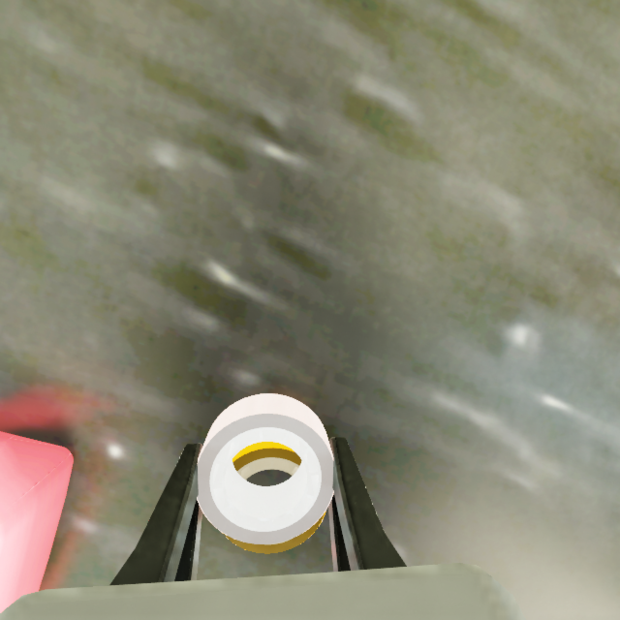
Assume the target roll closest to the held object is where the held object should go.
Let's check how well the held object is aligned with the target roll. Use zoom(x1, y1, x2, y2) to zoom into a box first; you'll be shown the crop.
zoom(60, 220, 440, 600)
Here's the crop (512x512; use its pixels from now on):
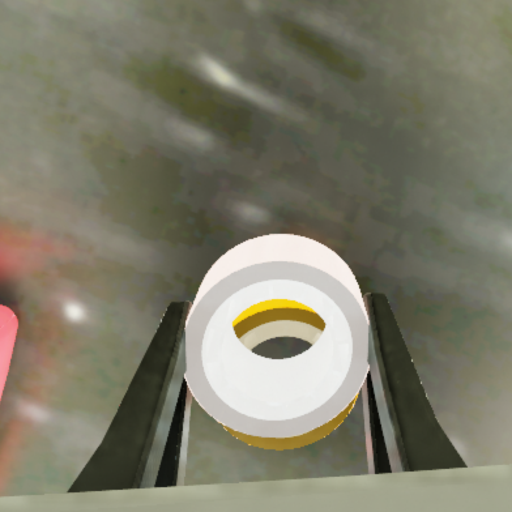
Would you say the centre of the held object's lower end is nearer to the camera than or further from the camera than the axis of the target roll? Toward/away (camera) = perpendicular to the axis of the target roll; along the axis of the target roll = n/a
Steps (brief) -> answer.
Leading end at [279, 314], target roll at [283, 380]
Gap along the axis ≈ 2.3 mm
Pushed straight on, it lands at [280, 309]
Its miss has a component of 70.2 px nearer to the camera
Scale that way ≈ 3.48 px/mm
Offset = 70.2 / 3.48 = 20.2 mm
Answer: Nearer
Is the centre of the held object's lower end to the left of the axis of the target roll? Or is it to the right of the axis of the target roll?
Left
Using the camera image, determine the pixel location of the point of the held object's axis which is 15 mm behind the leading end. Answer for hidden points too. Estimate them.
[278, 345]
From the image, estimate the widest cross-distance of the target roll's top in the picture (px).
158 px
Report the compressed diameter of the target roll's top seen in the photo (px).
144 px
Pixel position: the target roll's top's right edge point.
[361, 378]
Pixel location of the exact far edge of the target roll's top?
[281, 451]
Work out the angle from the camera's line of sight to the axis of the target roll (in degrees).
34 degrees
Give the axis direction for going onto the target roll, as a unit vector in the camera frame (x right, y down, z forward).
[-0.09, -0.12, 0.99]
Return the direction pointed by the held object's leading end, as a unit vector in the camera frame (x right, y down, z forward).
[-0.09, -0.12, 0.99]
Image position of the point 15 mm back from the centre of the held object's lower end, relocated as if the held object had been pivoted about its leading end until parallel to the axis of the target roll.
[278, 345]
